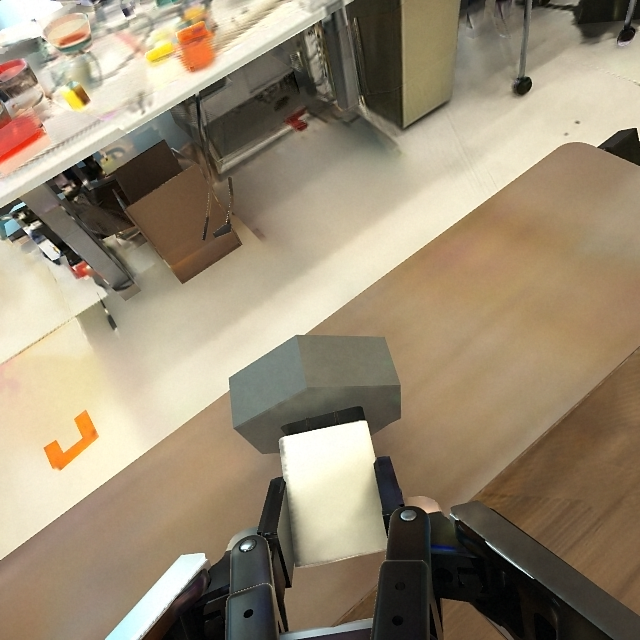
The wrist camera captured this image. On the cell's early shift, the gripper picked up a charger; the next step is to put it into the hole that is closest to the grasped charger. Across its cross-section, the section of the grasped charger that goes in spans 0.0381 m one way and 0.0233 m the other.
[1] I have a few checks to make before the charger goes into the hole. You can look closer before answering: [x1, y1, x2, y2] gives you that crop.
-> [180, 350, 470, 640]
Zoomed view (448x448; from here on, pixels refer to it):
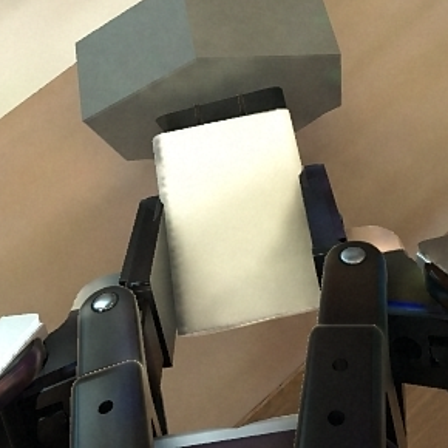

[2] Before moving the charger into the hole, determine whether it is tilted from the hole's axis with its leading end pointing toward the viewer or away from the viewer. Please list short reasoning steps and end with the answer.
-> If it were straight, the charger would be seen about 69° from end-on
It's seen about 72° from end-on
Its rear end leans 72 - 69 = 3° away from the viewer, so its leading end points toward the viewer
Answer: toward

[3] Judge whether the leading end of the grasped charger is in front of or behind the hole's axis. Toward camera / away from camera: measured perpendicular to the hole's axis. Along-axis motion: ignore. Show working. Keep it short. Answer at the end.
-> Leading end at (218, 101), hole at (223, 114)
Gap along the axis ≈ 0.4 mm
Pushed straight in, it lands at (218, 100)
Its miss has a component of 14.5 px toward the viewer
Scale that way ≈ 1.18 px/mm
Offset = 14.5 / 1.18 = 12.3 mm
Answer: in front

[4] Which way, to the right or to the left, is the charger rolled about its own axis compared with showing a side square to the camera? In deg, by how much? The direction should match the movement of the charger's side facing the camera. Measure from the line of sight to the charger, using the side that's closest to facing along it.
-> 4° left

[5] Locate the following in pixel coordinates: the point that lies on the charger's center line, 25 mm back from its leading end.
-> (235, 189)

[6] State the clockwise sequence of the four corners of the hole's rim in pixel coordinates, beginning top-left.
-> (152, 117), (281, 84), (287, 110), (170, 140)

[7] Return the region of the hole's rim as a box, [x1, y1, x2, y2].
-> [152, 84, 287, 140]

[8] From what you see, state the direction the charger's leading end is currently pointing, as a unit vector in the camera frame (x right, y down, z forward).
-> [-0.18, -0.84, 0.51]

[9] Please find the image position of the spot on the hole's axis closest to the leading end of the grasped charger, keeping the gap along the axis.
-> (223, 115)
